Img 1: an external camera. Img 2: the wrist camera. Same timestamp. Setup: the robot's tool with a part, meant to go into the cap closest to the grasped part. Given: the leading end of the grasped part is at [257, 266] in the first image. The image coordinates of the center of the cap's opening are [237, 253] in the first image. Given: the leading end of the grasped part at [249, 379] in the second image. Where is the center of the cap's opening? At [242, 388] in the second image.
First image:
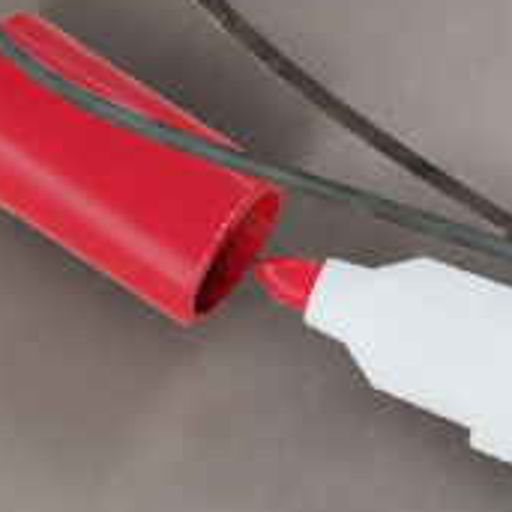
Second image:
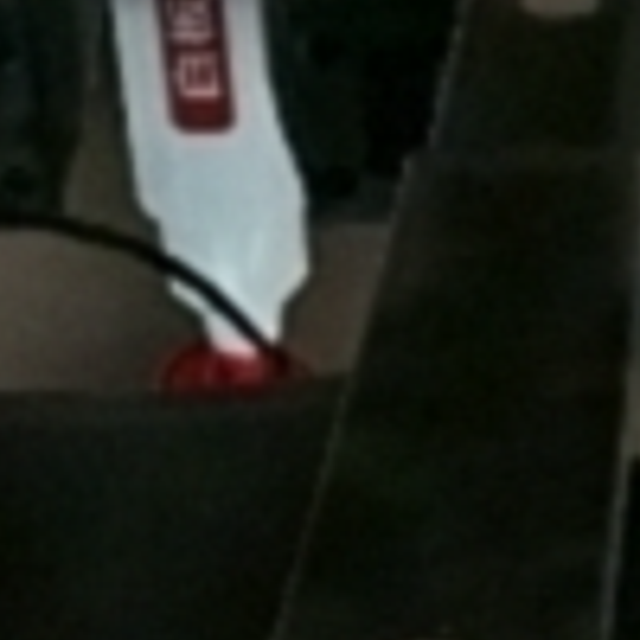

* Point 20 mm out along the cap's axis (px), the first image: [416, 369]
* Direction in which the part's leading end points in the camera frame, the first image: [-0.93, -0.37, 0.03]
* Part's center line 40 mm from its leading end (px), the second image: [212, 44]
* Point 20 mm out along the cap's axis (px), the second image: [267, 232]
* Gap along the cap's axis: 2.7 mm
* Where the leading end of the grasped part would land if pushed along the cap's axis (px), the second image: [246, 399]
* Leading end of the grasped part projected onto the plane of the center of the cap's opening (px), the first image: [233, 250]
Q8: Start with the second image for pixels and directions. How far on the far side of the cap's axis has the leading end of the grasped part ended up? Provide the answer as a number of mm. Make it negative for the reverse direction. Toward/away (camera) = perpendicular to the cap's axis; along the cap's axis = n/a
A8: -1.7
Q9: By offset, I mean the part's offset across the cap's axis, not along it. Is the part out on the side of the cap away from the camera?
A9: No
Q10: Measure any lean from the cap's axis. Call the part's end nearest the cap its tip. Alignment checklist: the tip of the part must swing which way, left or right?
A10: left
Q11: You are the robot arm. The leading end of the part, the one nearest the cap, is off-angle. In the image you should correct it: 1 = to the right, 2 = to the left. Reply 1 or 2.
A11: 2
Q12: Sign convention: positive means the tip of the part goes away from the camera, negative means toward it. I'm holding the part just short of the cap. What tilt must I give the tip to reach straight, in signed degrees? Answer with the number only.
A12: -2
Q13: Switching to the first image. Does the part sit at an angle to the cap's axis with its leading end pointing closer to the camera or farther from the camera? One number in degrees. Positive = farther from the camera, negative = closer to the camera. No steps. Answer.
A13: -2
